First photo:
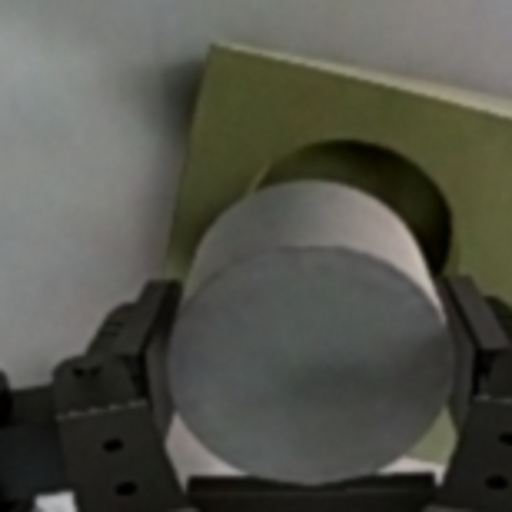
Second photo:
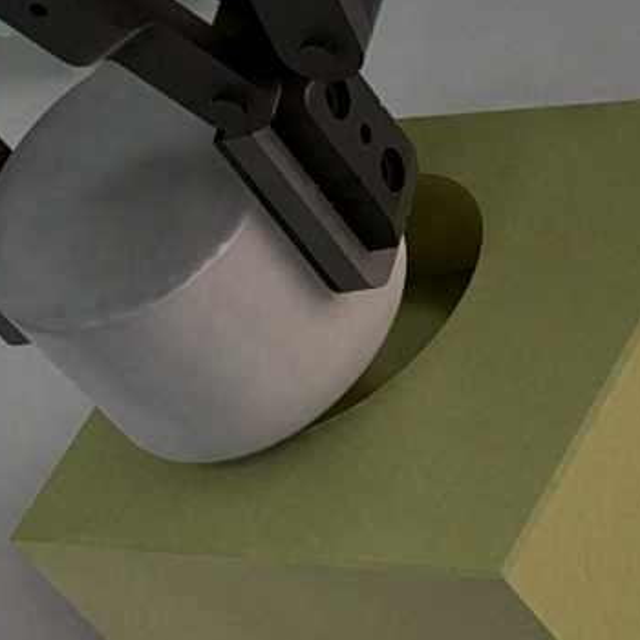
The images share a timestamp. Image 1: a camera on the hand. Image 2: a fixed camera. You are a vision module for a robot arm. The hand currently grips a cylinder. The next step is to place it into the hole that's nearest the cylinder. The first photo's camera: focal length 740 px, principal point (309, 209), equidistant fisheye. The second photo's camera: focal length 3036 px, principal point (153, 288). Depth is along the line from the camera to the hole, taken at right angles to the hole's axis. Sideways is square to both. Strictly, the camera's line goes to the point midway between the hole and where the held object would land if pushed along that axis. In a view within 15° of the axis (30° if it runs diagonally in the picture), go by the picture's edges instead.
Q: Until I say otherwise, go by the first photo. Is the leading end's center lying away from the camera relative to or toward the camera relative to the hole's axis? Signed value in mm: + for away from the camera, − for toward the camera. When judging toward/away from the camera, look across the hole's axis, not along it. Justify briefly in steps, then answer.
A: The first photo: leading end at (308, 291), hole at (343, 255)
The second photo: leading end at (255, 317), hole at (332, 303)
Let g be the gap along the axis, d the offset away from the first photo's camera, and s the offset to the right in the first photo
s ≈ -5.8 mm
In the first photo it looks 9.8 mm out along the axis: 0.26 g + 0.96 d + 0.06 s = 9.8
In the second photo it looks 5.9 mm out along the axis: 0.86 g - 0.27 d - 0.44 s = 5.9
Solving: g = 6.6 mm, d = 8.8 mm
Final answer: 8.8
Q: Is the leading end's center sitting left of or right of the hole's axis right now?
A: Left
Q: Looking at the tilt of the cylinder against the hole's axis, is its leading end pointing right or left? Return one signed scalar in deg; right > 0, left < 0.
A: -8
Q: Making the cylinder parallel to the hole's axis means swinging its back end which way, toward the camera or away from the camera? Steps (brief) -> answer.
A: Leading end at (308, 291)
30 mm back along its center line: (310, 359)
If it were straight, that would be at (292, 338)
The difference has a component of 15.9 px away from the camera
At about 4.78 px/mm, that's 15.9 / 4.78 = 3.3 mm
Its back end leans asin(3.3 / 30) = 6° that way, so its leading end points toward the camera
Final answer: Toward
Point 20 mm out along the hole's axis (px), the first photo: (338, 280)
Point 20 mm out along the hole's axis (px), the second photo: (259, 217)
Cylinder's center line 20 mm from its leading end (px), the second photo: (187, 244)
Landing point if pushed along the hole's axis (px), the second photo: (280, 345)
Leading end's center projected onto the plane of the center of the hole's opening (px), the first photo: (310, 283)
